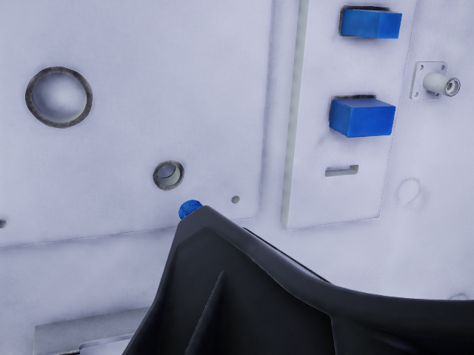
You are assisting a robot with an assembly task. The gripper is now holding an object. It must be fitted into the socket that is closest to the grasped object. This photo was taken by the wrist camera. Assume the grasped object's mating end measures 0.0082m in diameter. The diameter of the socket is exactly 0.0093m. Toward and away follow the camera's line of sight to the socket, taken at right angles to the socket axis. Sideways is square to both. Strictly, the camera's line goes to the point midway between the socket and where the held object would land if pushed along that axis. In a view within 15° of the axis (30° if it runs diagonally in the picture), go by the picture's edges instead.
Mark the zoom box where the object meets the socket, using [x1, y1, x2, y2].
[110, 130, 210, 230]
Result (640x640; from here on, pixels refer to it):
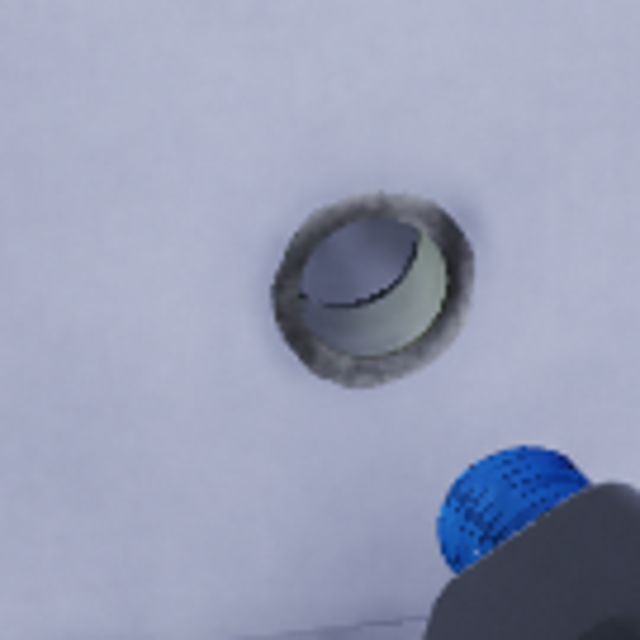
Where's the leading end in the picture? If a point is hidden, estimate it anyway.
(512, 516)
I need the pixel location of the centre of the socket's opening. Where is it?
(374, 289)
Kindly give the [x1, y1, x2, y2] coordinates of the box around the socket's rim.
[298, 218, 449, 360]
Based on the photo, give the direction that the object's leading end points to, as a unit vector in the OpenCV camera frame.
[-0.40, -0.30, 0.87]
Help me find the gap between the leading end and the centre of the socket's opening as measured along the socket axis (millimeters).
36.5 mm
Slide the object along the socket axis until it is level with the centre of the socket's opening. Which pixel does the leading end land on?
(367, 263)
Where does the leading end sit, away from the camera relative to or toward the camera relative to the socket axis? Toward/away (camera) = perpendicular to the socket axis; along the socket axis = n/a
Toward
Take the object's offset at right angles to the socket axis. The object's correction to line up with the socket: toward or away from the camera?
Away
